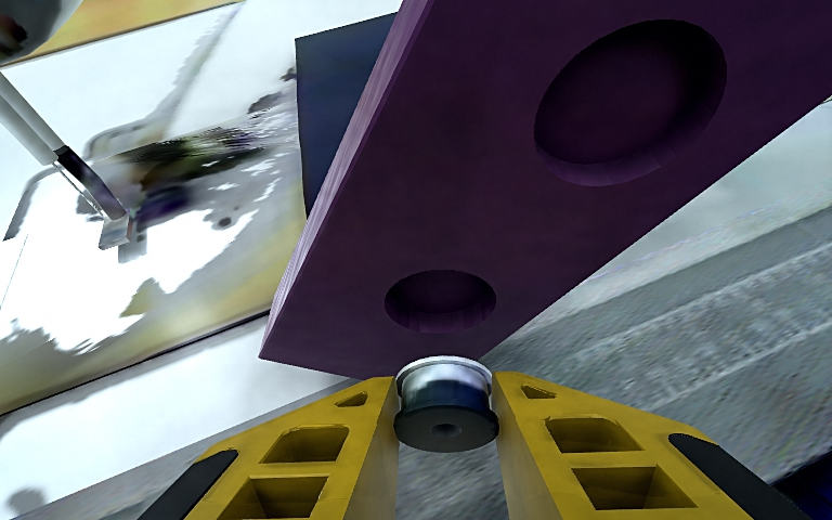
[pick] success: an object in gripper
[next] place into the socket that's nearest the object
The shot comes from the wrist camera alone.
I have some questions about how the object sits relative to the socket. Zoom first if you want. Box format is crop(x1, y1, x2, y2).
crop(280, 220, 540, 480)
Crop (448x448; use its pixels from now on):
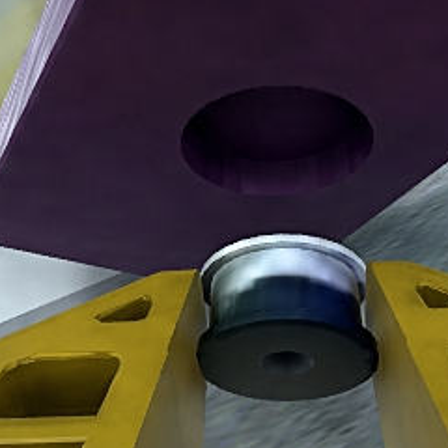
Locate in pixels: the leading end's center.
[283, 282]
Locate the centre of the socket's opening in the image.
[276, 146]
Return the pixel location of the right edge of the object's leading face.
[368, 280]
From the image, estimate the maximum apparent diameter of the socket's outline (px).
193 px
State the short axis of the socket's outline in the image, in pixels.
109 px
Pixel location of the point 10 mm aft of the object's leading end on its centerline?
[286, 357]
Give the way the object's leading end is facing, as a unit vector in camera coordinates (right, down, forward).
[0.02, -0.69, 0.73]
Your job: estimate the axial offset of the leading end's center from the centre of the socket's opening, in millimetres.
19 mm
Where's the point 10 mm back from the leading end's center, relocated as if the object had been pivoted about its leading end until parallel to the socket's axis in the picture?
[287, 360]
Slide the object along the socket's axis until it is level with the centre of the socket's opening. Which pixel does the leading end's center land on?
[277, 159]
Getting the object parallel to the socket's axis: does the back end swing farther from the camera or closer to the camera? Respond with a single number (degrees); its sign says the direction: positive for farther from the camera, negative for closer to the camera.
+6
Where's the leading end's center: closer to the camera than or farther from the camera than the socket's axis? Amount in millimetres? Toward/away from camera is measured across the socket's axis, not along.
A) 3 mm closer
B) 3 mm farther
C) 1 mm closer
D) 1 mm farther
B
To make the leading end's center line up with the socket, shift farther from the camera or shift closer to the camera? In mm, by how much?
closer, 3 mm
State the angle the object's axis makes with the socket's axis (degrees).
6°
